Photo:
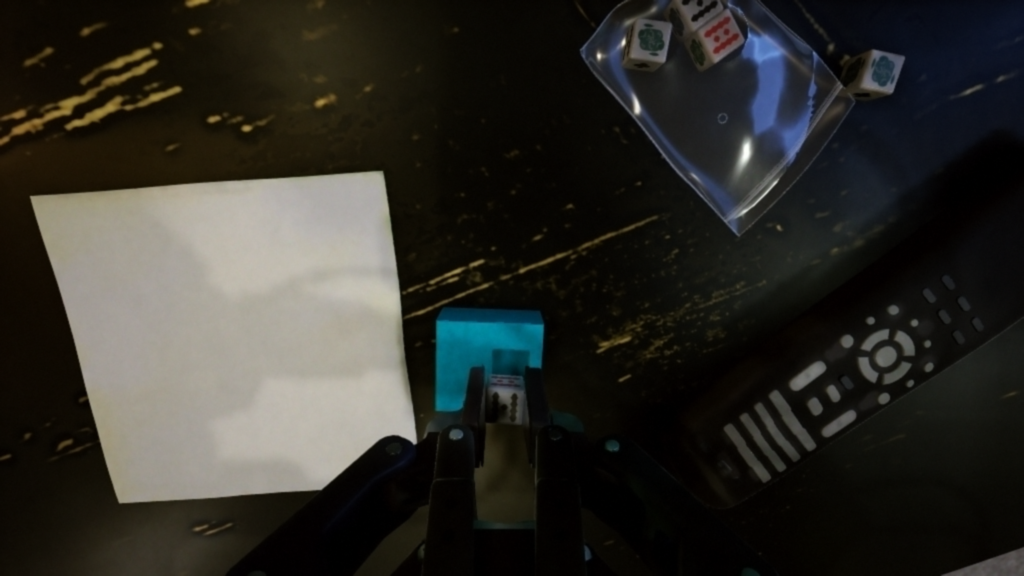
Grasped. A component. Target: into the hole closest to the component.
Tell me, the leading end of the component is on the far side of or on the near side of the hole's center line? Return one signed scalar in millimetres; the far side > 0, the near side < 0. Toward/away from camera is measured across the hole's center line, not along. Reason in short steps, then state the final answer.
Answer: Leading end at x=504, y=391, hole at x=510, y=367
Gap along the axis ≈ 12.1 mm
Pushed straight in, it lands at x=504, y=380
Its miss has a component of 12.5 px to the far side
Scale that way ≈ 2.01 px/mm
Offset = 12.5 / 2.01 = 6.2 mm
Answer: 6.2

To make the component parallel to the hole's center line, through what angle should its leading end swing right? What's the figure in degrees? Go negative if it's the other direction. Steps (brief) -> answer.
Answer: Leading end at x=504, y=391
10 mm back along its center line: x=504, y=401
If it were straight, that would be at x=504, y=401
The difference has a component of 0.2 px left
At about 2.37 px/mm, that's 0.2 / 2.37 = 0.1 mm
Its tail end leans asin(0.1 / 10) = 1° that way, so its leading end points right
Answer: -1

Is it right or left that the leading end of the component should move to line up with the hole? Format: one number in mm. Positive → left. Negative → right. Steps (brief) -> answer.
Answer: Leading end at x=504, y=391, hole at x=510, y=367
Gap along the axis ≈ 12.1 mm
Pushed straight in, it lands at x=504, y=380
Its miss has a component of 6.1 px left
Scale that way ≈ 2.13 px/mm
Offset = 6.1 / 2.13 = 2.9 mm
Answer: -2.9
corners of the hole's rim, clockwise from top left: x=491, y=348, x=530, y=350, x=528, y=385, x=490, y=384
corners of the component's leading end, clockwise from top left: x=487, y=373, x=523, y=375, x=521, y=408, x=485, y=406
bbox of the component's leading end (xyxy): [485, 373, 523, 408]
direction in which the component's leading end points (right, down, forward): [-0.01, -0.20, 0.98]
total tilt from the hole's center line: 1°
